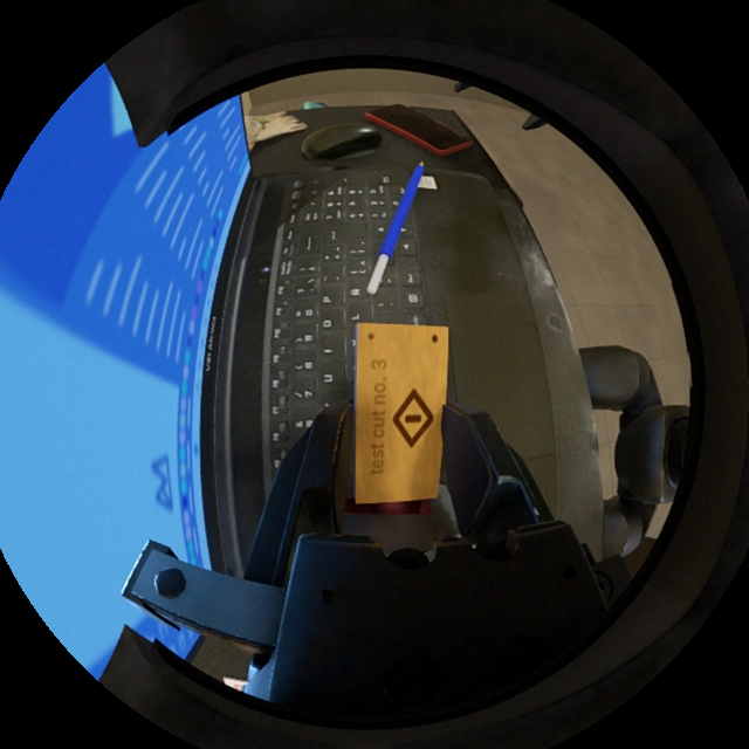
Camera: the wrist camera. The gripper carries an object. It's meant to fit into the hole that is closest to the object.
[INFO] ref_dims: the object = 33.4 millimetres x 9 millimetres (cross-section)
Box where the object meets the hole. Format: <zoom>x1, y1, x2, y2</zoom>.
<zoom>250, 300, 520, 570</zoom>
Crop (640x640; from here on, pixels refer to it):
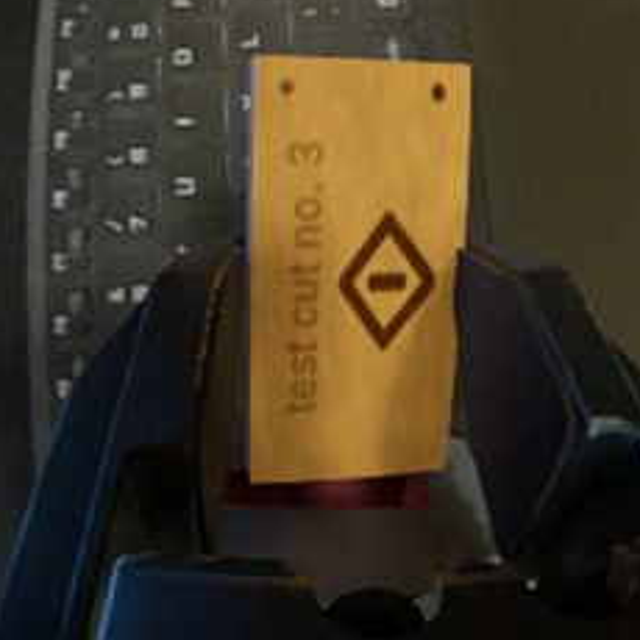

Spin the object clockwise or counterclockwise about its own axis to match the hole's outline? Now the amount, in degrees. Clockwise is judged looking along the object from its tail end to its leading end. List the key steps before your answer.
Across its leading end, its midline runs from (247, 471) to (435, 457)
Matched to the hole, that would run from (247, 465) to (439, 462)
So it's rolled about 7° counterclockwise
Final answer: clockwise, 7°

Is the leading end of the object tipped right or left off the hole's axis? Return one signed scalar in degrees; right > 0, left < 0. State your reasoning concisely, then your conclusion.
Leading end at (344, 465)
50 mm back along its center line: (357, 178)
If it were straight, that would be at (365, 179)
The difference has a component of 7.7 px left
At about 6.5 px/mm, that's 7.7 / 6.5 = 1.2 mm
Its tail end leans asin(1.2 / 50) = 1° that way, so its leading end points right
Final answer: 1

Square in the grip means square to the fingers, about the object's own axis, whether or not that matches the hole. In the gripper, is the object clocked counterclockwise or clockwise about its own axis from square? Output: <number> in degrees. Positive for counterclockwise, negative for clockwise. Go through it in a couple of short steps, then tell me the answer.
Across its leading end, its midline runs from (247, 471) to (435, 457)
Square in the fingers, that would run from (247, 463) to (439, 464)
So it's rolled about 9° counterclockwise
Final answer: 9

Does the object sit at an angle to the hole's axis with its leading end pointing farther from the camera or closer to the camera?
closer

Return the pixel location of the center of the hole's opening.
(313, 489)

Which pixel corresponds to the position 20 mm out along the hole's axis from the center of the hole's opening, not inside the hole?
(320, 391)

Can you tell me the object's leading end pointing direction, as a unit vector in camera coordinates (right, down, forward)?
[-0.02, 1.00, 0.10]

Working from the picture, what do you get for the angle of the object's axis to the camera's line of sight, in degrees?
60°

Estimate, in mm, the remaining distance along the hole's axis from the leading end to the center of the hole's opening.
5.9 mm

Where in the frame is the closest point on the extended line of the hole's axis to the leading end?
(315, 462)

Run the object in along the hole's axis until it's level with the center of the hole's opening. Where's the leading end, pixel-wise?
(342, 493)
